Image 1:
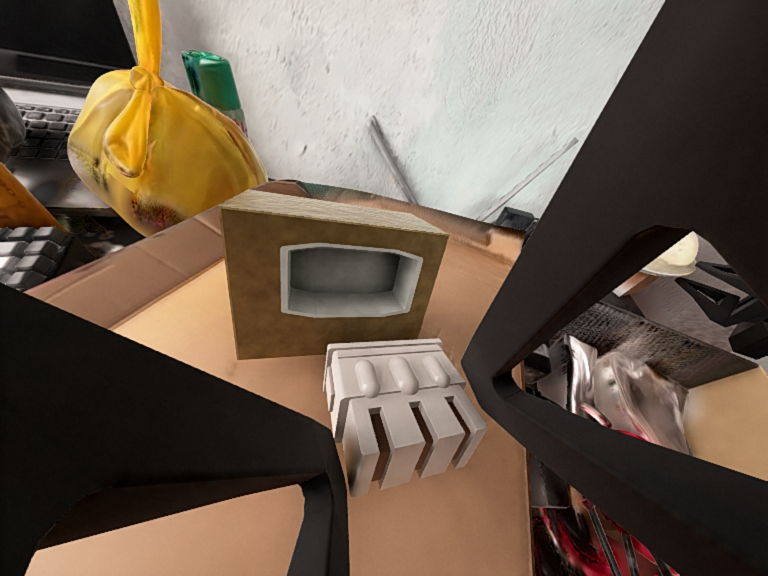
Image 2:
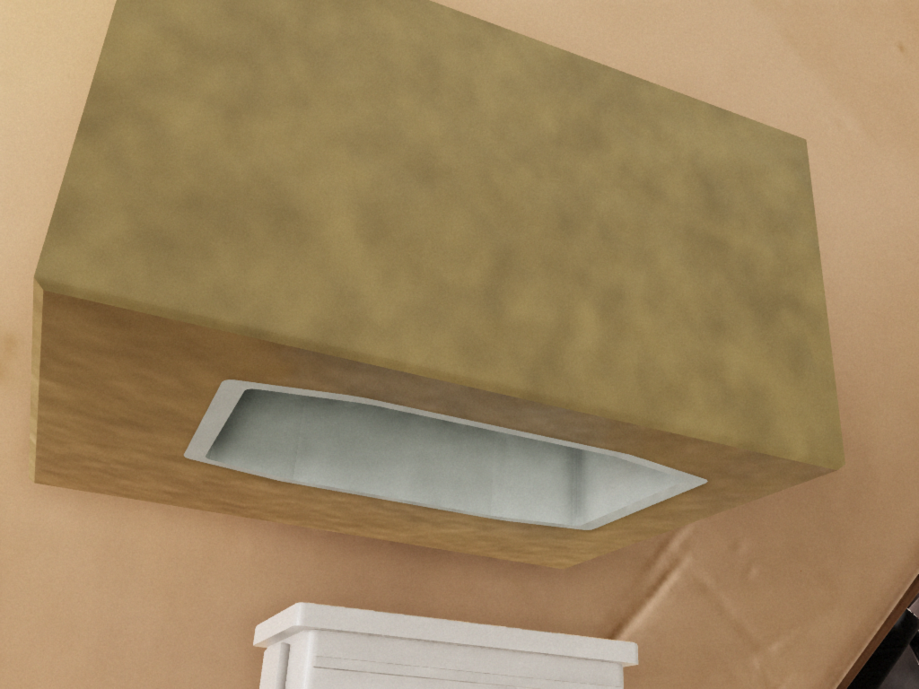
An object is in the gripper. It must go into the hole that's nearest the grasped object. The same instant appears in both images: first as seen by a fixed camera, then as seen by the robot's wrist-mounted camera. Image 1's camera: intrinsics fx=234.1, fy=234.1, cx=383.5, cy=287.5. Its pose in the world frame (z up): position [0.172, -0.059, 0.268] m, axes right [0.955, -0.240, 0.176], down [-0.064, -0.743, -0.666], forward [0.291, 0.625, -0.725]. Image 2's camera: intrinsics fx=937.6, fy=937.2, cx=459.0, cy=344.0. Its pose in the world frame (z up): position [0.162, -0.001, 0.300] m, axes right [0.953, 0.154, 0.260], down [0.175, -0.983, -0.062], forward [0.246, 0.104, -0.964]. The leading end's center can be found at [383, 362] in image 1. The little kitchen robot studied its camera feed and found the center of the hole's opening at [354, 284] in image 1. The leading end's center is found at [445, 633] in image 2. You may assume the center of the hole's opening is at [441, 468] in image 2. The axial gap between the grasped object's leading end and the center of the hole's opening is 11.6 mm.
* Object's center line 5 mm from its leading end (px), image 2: [443, 676]
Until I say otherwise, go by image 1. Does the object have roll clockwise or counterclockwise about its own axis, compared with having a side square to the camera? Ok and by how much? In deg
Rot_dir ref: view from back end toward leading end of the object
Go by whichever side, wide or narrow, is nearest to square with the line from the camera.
Clockwise, 26°
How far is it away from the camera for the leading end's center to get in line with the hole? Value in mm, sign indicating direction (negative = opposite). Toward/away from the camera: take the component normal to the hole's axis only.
-29.3
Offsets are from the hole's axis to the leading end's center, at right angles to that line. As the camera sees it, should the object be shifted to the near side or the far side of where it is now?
the near side
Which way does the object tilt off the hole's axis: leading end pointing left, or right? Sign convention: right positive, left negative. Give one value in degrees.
-1
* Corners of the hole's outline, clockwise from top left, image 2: [251, 379], [700, 474], [570, 529], [200, 463]
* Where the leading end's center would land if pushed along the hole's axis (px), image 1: [375, 341]
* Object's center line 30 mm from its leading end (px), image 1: [415, 443]
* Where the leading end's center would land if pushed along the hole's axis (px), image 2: [451, 540]
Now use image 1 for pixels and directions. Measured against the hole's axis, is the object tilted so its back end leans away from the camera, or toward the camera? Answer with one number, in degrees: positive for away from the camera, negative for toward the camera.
0
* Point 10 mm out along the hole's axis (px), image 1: [360, 298]
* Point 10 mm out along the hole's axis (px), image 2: [433, 568]
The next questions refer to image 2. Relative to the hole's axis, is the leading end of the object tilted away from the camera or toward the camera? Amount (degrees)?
0°
